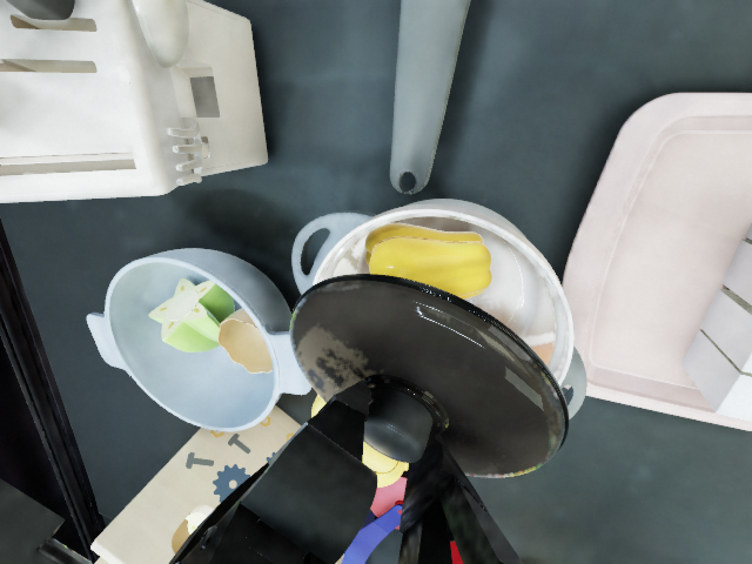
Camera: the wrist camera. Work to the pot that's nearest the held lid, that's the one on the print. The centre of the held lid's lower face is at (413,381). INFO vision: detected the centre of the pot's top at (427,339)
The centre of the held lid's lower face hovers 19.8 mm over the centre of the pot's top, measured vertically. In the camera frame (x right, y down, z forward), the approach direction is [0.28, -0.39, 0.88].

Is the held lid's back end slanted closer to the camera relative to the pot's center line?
No
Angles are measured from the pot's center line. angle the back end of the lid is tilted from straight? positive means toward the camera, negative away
-20°
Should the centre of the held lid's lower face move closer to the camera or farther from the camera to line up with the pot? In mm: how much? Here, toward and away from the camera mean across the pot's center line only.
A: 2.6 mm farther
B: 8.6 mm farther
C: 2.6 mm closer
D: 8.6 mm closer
D
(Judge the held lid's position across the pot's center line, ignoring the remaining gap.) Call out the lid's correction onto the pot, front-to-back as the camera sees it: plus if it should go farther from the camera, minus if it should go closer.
-8.6 mm
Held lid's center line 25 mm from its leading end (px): (388,435)
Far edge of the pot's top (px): (399,430)
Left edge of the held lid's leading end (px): (298,328)
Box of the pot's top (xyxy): [308, 209, 574, 440]
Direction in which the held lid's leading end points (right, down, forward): [0.43, -0.62, 0.65]
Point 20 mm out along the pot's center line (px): (419,365)
